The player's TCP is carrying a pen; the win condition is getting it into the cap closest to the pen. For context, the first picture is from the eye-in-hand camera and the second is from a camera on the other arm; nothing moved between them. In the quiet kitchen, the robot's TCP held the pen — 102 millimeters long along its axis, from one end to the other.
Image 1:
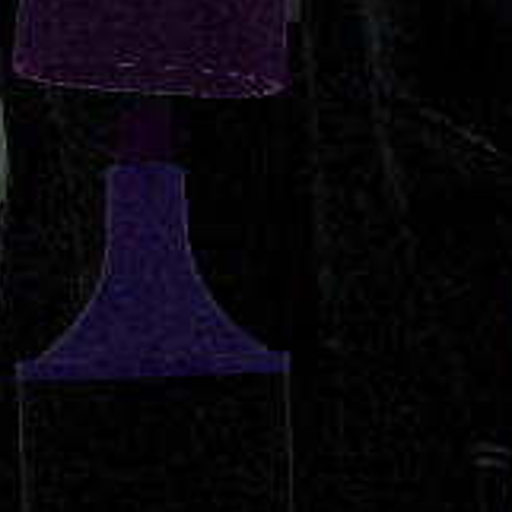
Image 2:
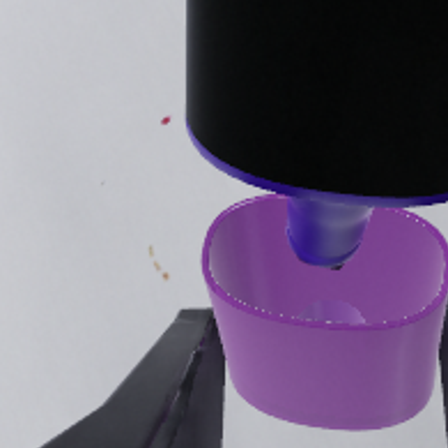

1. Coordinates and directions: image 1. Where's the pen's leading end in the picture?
(143, 103)

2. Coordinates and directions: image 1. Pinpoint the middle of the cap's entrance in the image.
(146, 79)

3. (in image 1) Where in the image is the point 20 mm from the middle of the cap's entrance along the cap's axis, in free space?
(130, 278)

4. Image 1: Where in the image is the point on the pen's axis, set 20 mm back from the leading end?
(150, 299)

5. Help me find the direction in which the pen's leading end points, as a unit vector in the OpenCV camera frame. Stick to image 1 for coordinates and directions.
[-0.04, -1.00, -0.02]

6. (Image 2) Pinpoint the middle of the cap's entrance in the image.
(326, 258)

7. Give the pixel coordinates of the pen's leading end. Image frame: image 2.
(319, 264)

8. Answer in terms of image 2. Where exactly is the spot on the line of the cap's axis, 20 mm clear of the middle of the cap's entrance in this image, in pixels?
(320, 152)

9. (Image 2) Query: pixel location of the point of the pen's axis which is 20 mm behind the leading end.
(339, 158)

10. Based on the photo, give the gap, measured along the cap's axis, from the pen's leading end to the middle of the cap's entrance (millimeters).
2.1

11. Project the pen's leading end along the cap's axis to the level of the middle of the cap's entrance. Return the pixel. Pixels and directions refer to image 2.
(320, 273)

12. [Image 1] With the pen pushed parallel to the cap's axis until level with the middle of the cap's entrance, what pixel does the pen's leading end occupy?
(145, 82)

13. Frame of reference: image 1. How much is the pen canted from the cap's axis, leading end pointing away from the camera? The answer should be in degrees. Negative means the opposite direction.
1

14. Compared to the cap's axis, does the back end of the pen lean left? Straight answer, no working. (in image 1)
no

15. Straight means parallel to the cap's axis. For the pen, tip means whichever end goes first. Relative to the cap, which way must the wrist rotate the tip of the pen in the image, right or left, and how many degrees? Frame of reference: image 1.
Right, 7 degrees

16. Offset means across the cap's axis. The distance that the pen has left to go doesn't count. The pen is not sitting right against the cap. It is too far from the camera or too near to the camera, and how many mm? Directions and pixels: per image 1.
Too far from the camera, by 1.9 mm.

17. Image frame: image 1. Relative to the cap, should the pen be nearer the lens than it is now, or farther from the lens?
Nearer

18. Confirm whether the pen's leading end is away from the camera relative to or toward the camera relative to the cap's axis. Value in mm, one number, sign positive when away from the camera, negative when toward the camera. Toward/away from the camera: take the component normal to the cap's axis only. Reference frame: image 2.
-1.8
